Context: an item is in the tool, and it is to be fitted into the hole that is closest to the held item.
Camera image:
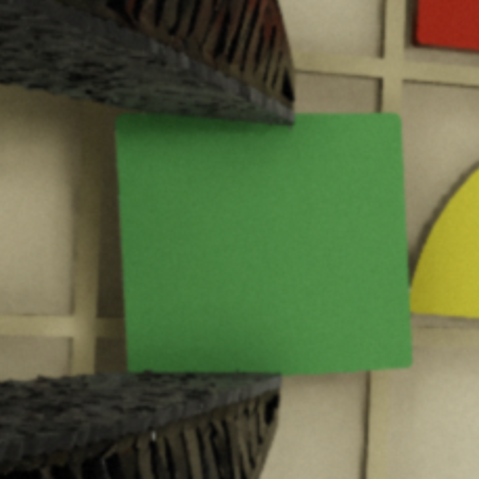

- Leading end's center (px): (264, 245)
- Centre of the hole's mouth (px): (244, 193)
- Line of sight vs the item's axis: 5°
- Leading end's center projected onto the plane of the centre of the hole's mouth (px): (254, 246)

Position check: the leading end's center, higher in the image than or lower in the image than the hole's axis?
Lower

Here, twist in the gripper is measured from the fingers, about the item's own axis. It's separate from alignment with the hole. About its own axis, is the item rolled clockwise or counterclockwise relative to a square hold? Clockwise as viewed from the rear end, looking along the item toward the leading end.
Counterclockwise

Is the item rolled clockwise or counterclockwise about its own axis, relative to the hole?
Counterclockwise

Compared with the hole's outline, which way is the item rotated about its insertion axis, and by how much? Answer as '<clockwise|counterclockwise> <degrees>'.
counterclockwise 5

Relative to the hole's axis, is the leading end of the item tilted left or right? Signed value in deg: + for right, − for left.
-1

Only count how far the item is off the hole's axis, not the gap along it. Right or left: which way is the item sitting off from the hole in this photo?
right

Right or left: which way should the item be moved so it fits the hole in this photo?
left
